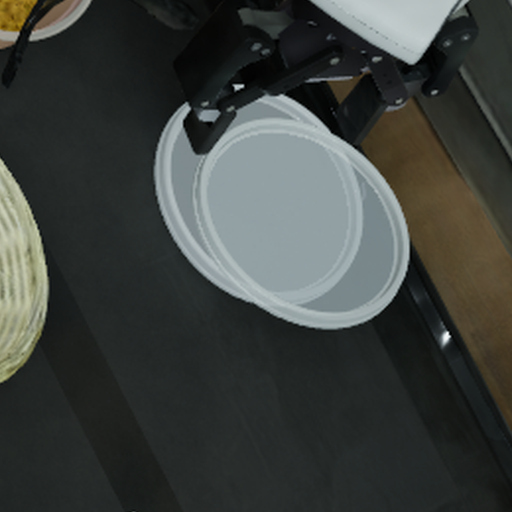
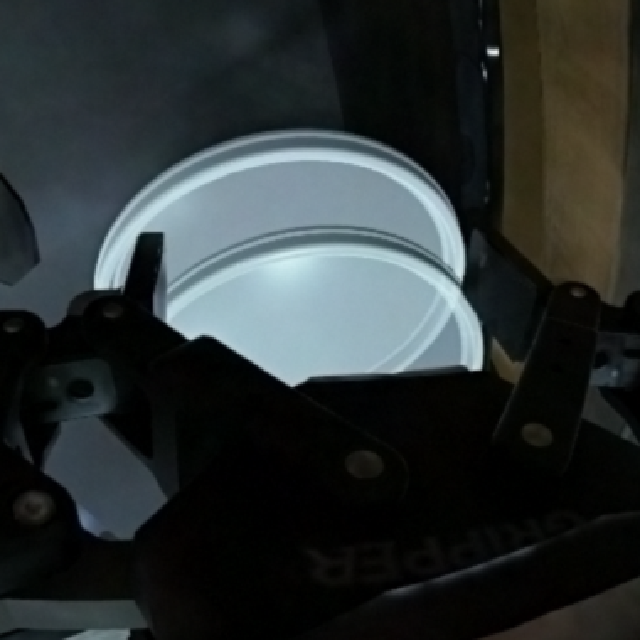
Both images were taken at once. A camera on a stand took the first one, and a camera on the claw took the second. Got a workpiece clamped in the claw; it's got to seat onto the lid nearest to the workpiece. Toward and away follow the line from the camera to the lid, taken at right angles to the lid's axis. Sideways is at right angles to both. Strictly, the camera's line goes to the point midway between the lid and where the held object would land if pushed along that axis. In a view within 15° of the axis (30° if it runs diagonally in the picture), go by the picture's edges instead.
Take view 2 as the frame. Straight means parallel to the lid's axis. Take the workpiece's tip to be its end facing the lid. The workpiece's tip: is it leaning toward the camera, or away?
away

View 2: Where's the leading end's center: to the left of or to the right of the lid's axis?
Right

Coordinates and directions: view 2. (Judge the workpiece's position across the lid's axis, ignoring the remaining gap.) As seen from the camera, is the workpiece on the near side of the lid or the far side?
far

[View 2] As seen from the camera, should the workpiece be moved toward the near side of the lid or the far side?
near
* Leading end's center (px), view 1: (299, 224)
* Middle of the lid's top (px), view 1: (265, 190)
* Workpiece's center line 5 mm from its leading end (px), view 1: (303, 219)
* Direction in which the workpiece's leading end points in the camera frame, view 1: [-0.45, 0.54, 0.71]
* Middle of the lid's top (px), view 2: (287, 314)
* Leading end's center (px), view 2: (306, 387)
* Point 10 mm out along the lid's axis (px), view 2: (293, 338)
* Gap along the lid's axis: 11.4 mm
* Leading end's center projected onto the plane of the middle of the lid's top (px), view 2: (300, 360)
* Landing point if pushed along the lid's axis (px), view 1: (287, 232)
